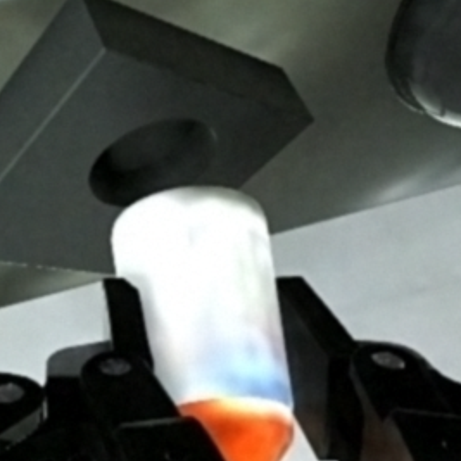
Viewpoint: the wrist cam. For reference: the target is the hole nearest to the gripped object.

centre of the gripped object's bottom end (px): (187, 226)
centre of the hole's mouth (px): (153, 165)
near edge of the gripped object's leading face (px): (170, 187)
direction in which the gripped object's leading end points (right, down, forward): [-0.04, -0.84, 0.55]
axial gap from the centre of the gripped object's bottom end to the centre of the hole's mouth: 29 mm
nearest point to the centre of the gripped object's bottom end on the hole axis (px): (193, 255)
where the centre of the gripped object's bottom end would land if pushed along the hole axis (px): (145, 132)
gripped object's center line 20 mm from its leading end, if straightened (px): (220, 300)
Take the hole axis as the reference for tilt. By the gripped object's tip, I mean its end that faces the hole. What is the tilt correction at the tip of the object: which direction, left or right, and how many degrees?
Left, 13°
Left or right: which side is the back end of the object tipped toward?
Left
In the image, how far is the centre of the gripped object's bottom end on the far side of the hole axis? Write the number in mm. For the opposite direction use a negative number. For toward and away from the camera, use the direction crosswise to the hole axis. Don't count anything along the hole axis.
-15
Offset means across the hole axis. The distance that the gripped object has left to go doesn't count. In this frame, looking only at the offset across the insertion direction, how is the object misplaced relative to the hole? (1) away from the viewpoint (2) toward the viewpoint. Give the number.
2
